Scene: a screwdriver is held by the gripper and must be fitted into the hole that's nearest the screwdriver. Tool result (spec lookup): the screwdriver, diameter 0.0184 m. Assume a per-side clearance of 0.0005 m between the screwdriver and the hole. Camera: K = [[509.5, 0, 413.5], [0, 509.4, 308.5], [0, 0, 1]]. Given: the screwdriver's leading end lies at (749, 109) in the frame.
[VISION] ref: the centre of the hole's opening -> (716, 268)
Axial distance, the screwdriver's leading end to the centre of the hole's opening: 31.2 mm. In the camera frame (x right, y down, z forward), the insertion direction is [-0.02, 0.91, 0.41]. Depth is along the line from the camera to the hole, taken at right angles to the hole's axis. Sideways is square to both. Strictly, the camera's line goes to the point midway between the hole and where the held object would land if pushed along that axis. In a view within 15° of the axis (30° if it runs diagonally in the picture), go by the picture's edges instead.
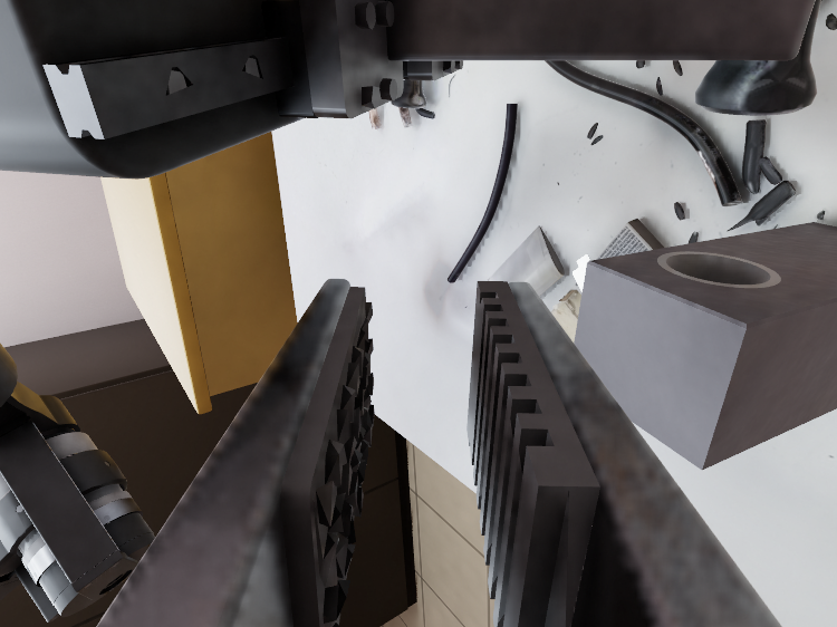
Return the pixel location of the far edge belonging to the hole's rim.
(719, 256)

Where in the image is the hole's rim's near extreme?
(712, 281)

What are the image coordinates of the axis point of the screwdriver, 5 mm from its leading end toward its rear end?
(756, 79)

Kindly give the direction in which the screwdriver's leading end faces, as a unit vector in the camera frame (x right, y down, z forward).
[0.08, 0.86, 0.50]

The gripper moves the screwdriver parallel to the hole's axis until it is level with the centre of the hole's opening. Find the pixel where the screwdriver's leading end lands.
(706, 271)

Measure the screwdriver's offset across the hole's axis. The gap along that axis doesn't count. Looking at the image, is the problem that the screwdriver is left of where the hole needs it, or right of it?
It's left of it.

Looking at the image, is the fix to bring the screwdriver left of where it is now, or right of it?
The fix is to bring it right.

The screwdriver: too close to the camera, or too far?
Too close

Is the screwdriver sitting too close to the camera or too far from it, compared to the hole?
Too close

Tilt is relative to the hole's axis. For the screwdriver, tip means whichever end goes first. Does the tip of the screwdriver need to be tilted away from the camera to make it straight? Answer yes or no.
no

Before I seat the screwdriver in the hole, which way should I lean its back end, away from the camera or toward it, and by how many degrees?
Away from the camera, by 8.3 degrees.

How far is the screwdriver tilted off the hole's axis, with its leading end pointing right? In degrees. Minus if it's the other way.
1.3

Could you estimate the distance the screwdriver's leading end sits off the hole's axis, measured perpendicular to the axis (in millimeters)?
4 mm
